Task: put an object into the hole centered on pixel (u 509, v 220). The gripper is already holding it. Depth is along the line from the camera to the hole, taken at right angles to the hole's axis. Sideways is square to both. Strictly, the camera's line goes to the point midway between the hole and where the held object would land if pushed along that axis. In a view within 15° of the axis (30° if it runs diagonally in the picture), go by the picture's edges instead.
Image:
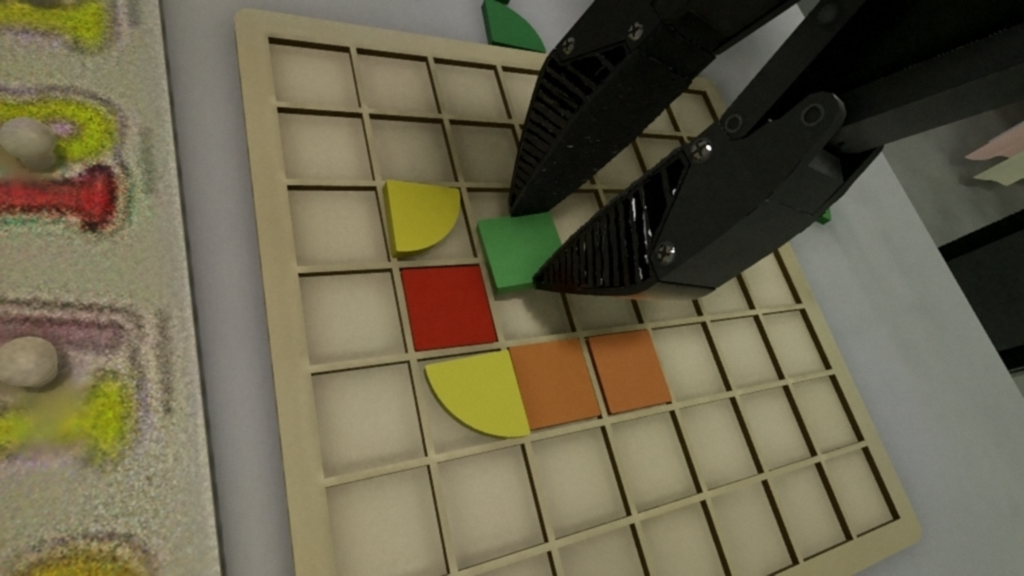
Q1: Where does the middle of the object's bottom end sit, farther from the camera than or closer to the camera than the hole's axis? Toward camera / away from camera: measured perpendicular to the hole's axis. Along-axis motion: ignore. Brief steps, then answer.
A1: Bottom at [522, 254], hole at [509, 220]
Gap along the axis ≈ 4.6 mm
Pushed straight in, it lands at [516, 261]
Its miss has a component of 26.6 px closer to the camera
Scale that way ≈ 2.23 px/mm
Offset = 26.6 / 2.23 = 11.9 mm
So: Closer

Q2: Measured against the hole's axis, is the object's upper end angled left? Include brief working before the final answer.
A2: Bottom at [522, 254]
10 mm back along its center line: [527, 238]
If it were straight, that would be at [534, 241]
The difference has a component of 6.4 px left
At about 3.06 px/mm, that's 6.4 / 3.06 = 2.1 mm
Its upper end leans asin(2.1 / 10) = 12° that way, so its bottom points right
So: Yes

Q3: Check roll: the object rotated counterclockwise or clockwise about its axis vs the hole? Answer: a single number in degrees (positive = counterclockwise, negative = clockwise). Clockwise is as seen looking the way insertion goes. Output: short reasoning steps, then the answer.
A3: Across its bottom, its midline runs from [485, 260] to [557, 249]
Matched to the hole, that would run from [485, 260] to [557, 249]
So it's rolled about 0°
So: 0
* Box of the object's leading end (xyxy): [475, 218, 569, 295]
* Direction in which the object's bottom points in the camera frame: [-0.17, 0.47, 0.86]
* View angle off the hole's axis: 39 degrees
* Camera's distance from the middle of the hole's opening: 20.0 cm
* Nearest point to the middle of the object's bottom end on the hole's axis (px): [514, 214]
